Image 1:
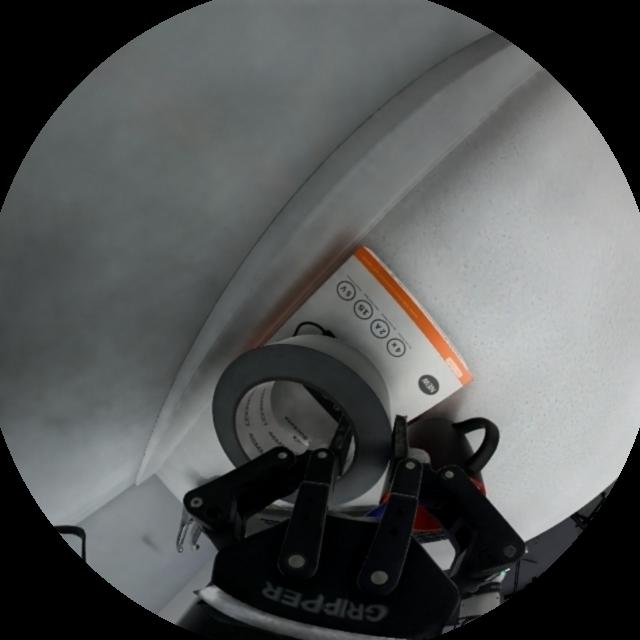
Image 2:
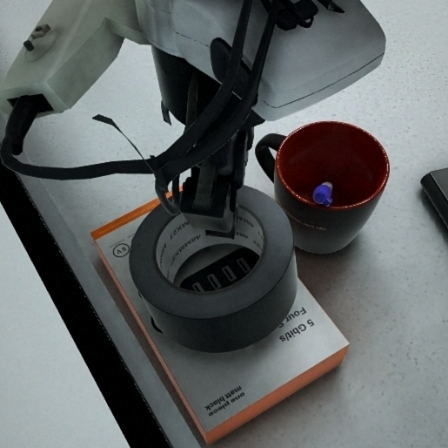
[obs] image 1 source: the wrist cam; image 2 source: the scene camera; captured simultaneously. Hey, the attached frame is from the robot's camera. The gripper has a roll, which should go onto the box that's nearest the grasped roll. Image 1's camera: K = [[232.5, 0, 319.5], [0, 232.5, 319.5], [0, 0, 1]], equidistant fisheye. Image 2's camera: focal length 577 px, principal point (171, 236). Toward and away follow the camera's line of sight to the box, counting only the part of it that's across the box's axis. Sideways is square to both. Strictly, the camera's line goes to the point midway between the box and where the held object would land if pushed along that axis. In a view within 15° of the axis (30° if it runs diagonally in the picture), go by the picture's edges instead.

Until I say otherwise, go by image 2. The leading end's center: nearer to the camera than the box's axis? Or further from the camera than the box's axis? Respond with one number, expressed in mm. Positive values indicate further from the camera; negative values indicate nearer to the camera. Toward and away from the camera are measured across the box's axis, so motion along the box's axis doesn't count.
-7
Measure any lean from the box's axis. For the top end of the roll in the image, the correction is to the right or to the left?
right
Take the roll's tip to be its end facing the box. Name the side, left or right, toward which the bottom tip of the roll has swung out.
right
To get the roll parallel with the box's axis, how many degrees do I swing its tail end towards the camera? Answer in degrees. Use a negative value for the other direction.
7
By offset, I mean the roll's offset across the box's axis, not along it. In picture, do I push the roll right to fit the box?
No
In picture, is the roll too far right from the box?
Yes
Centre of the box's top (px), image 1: (326, 389)
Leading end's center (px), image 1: (314, 408)
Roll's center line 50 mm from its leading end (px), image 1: (290, 439)
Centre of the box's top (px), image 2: (210, 283)
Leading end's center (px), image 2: (220, 283)
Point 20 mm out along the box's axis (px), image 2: (209, 272)
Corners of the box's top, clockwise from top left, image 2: (89, 232), (214, 167), (351, 344), (205, 433)
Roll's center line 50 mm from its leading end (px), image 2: (208, 245)
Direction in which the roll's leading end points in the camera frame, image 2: [0.23, 0.60, 0.77]
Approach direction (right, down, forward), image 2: [0.09, 0.51, 0.86]
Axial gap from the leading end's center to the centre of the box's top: 15 mm
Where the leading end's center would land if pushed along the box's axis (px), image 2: (220, 291)
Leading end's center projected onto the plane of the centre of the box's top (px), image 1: (320, 398)
